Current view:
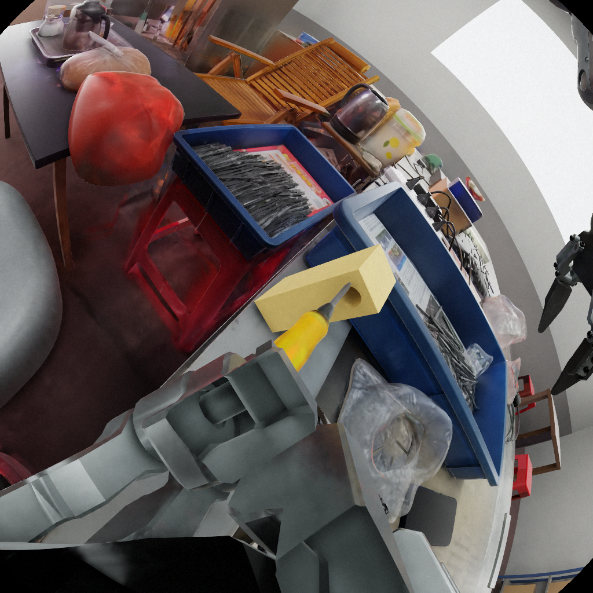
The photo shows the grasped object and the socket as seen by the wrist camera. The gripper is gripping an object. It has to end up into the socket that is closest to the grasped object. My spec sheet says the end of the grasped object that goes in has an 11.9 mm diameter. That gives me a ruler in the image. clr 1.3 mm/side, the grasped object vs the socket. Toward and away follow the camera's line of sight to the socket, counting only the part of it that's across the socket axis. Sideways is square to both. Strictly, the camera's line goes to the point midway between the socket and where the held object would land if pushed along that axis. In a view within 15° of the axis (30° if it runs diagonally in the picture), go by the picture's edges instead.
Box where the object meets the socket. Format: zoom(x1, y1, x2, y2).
zoom(300, 240, 400, 340)
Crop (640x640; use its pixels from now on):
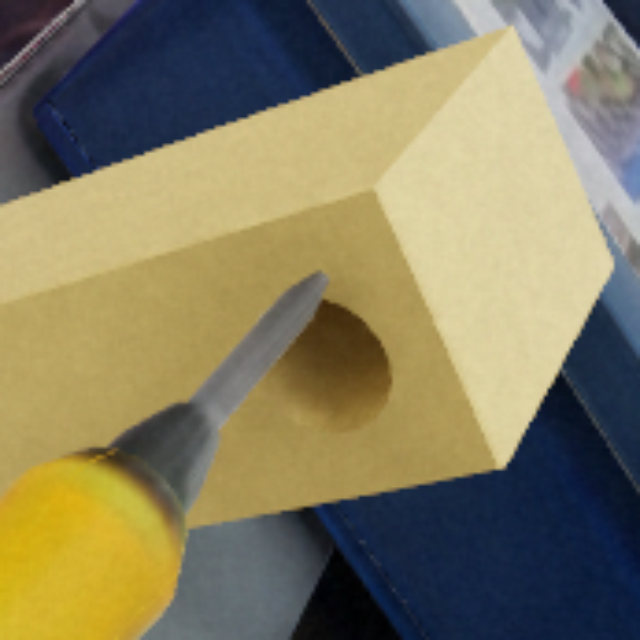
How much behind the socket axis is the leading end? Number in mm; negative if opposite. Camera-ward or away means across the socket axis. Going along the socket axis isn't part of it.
-10
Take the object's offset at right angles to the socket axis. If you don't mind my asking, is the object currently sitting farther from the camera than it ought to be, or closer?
closer
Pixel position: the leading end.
(320, 278)
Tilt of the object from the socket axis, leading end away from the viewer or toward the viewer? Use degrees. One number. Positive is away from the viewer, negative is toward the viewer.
-1
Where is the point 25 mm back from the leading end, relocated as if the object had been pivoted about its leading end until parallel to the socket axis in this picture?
(200, 419)
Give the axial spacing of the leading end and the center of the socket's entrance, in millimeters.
3
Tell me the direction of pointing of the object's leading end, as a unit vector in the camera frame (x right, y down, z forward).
[0.53, -0.48, 0.70]
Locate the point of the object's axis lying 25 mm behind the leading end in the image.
(198, 421)
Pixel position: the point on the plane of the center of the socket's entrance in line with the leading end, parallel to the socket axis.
(334, 262)
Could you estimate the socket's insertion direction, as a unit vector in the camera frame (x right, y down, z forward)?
[0.52, -0.48, 0.71]
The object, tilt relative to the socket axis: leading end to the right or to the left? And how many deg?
0 degrees
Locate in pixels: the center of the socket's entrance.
(319, 366)
